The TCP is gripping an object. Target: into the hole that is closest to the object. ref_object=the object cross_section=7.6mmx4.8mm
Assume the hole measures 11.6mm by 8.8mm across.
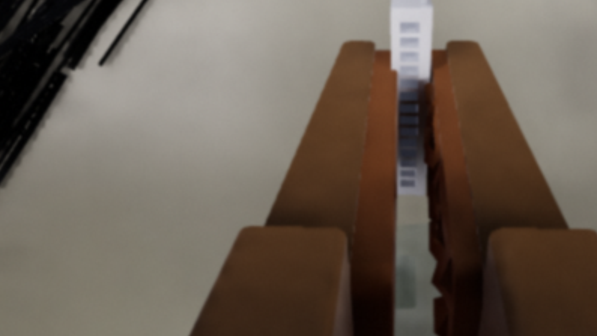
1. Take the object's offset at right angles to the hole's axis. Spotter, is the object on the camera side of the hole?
No
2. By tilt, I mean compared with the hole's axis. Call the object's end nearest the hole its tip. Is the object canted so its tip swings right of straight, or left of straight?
Left
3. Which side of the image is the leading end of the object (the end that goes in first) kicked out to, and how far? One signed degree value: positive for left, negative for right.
5°
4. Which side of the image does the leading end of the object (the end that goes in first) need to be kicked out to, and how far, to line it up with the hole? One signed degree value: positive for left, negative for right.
-5°
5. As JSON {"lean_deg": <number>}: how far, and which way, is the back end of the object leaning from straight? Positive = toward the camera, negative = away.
{"lean_deg": 18}
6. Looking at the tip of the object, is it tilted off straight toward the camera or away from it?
Away
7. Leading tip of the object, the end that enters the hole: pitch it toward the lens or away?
Toward the lens
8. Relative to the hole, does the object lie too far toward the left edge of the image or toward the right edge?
It lies too far toward the right edge.
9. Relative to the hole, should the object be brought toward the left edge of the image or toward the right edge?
It should be brought toward the left edge.
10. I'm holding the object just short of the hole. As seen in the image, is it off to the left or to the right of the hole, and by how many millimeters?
To the right, 5.4 mm
